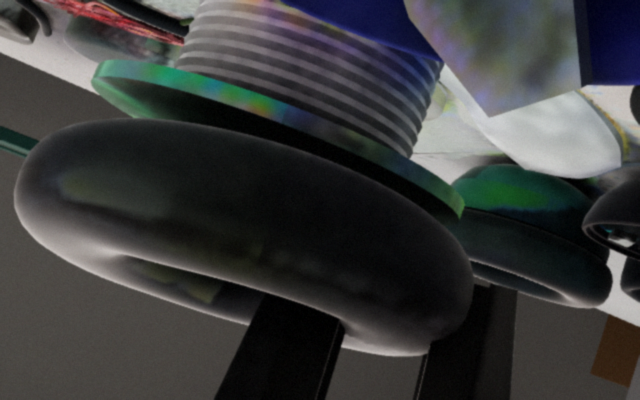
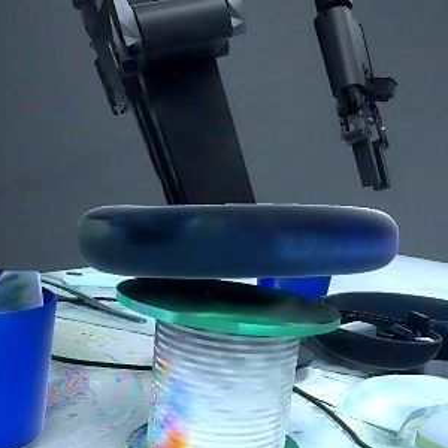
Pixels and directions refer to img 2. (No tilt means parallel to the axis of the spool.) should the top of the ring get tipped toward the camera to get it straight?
yes
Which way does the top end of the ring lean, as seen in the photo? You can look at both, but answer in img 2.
Left
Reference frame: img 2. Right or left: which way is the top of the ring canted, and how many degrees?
Left, 9 degrees
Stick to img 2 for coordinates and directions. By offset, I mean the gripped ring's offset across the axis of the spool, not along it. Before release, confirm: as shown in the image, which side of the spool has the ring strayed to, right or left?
Right
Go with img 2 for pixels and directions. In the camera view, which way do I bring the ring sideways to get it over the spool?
To the left
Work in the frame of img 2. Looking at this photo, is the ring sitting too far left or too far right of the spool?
It's sitting too far right.
